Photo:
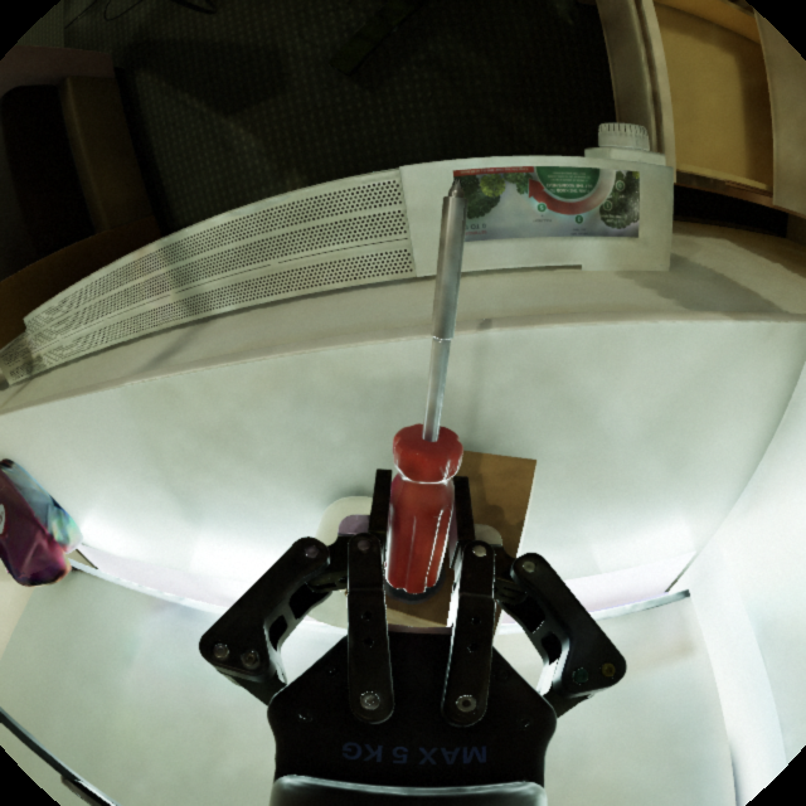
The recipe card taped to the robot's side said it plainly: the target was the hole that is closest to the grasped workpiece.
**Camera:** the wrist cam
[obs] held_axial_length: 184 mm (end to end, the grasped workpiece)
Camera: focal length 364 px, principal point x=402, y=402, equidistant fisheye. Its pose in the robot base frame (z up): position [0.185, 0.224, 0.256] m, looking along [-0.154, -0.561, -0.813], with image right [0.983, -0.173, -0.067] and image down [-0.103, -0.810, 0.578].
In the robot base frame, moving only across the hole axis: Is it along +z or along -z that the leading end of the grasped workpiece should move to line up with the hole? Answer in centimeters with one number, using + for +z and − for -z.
-0.20
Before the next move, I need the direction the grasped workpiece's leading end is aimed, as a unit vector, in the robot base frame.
[-0.23, -0.96, 0.17]
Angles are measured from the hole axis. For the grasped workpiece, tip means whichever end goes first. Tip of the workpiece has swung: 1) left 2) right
1
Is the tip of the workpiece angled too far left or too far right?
Too far left
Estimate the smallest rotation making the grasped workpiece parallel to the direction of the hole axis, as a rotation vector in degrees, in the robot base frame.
[10, 0, 13]
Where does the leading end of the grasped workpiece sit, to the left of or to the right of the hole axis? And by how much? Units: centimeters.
0.08 cm left
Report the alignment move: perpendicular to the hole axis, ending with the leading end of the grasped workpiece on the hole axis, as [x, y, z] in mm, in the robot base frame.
[0.2, 0.0, -2.0]
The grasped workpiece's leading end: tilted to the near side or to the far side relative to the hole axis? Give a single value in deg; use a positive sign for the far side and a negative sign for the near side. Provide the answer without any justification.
-5.4
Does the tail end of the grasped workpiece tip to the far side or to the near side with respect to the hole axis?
far side
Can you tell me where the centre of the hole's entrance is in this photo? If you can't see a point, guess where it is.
x=413, y=574
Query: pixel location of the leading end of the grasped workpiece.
x=411, y=574
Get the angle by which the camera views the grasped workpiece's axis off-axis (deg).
37.8
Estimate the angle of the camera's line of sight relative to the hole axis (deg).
29.3
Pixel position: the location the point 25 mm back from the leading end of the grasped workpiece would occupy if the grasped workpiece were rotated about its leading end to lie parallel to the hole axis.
x=403, y=551
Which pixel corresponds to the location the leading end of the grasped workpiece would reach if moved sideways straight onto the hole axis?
x=412, y=571
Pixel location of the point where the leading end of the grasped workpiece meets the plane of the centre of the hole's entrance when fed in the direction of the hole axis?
x=412, y=578
